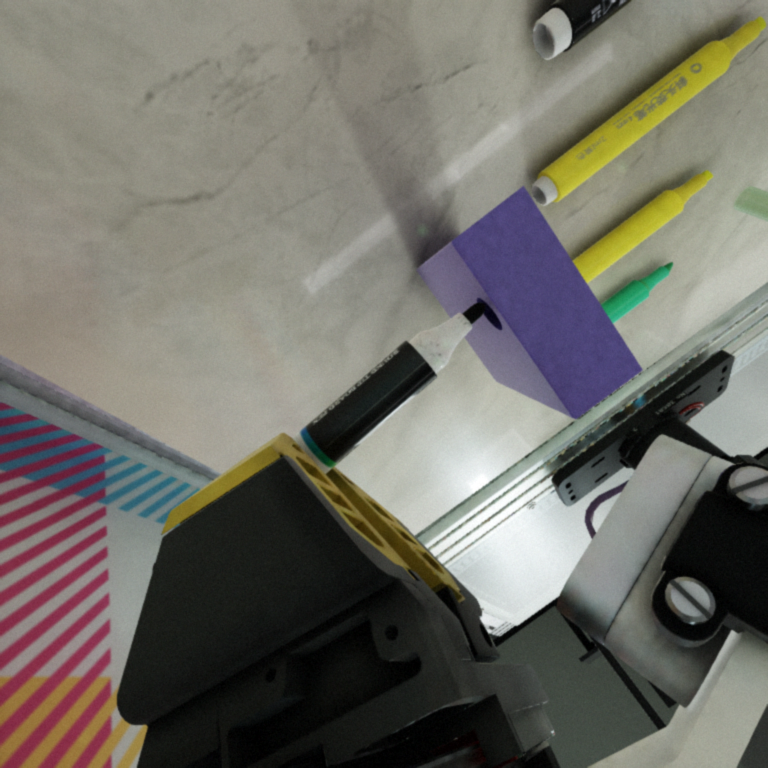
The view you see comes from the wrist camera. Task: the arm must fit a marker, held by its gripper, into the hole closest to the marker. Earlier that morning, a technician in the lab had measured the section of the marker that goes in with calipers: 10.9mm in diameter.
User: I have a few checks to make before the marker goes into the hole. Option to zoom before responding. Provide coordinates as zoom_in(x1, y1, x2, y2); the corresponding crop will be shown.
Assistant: zoom_in(390, 240, 520, 370)
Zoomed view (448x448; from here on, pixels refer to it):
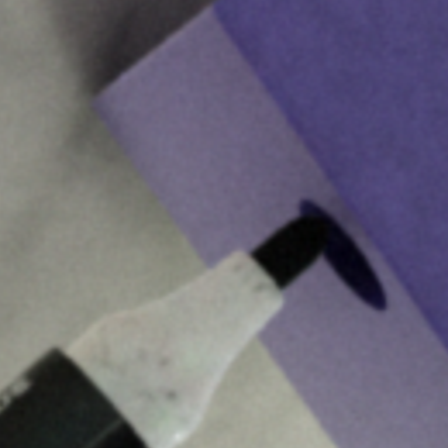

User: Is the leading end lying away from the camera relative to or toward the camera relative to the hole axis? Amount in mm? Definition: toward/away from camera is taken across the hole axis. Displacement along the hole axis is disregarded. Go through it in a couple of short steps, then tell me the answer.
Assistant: Leading end at [325, 221], hole at [342, 255]
Gap along the axis ≈ 1.0 mm
Pushed straight in, it lands at [333, 214]
Its miss has a component of 17.9 px toward the camera
Scale that way ≈ 2.63 px/mm
Offset = 17.9 / 2.63 = 6.8 mm
Answer: Toward, 6.8 mm

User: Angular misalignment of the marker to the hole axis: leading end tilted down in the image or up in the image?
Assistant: Up

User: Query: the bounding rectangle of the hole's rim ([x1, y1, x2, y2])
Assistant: [298, 198, 387, 311]

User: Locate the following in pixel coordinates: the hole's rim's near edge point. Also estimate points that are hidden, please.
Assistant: [356, 245]

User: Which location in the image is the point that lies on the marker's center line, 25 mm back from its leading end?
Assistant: [116, 401]

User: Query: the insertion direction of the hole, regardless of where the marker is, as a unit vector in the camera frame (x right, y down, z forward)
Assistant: [0.80, -0.60, -0.05]

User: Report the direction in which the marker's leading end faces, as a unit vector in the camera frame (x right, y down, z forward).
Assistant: [0.76, -0.65, -0.03]

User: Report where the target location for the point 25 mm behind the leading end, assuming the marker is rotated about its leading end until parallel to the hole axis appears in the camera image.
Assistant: [105, 388]

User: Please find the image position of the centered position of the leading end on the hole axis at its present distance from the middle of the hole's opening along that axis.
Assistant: [334, 261]

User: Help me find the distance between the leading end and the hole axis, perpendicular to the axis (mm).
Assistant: 7.7 mm
